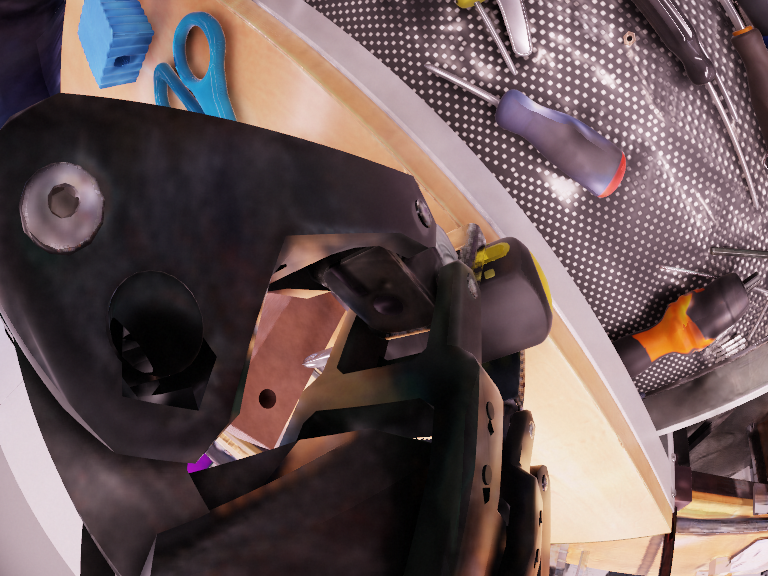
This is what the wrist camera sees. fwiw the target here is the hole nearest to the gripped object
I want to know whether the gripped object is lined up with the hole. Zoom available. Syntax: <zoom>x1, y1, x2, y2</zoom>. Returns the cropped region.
<zoom>230, 310, 380, 460</zoom>
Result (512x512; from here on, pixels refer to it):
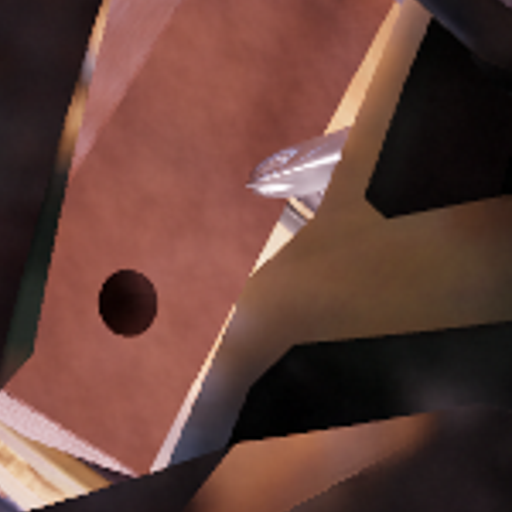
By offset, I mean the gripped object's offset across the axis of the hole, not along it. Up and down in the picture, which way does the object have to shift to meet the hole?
Down
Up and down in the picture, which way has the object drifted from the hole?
Up
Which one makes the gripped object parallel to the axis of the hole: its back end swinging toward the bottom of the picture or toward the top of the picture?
Down
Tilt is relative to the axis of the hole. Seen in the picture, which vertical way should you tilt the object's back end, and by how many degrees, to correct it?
Down, 10°
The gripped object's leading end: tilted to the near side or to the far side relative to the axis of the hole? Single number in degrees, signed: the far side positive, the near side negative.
-13
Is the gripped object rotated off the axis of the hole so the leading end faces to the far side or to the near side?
Near side
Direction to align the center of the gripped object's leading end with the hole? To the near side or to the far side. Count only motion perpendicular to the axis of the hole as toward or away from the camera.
Near side
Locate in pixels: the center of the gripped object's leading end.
[253, 183]
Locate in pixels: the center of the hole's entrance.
[128, 303]
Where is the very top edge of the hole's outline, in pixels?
[127, 269]
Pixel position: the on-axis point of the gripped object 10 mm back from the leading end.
[313, 165]
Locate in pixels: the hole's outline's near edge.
[97, 304]
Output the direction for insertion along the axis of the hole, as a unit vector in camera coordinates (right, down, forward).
[-0.73, 0.22, 0.65]
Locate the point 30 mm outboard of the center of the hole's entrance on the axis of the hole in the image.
[275, 315]
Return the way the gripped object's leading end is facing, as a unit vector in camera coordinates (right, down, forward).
[-0.84, 0.35, 0.42]
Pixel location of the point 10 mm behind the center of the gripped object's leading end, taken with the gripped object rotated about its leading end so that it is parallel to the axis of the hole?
[301, 179]
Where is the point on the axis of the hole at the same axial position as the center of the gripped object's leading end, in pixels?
[139, 304]
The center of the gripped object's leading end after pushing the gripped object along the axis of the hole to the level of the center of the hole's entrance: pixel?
[241, 184]
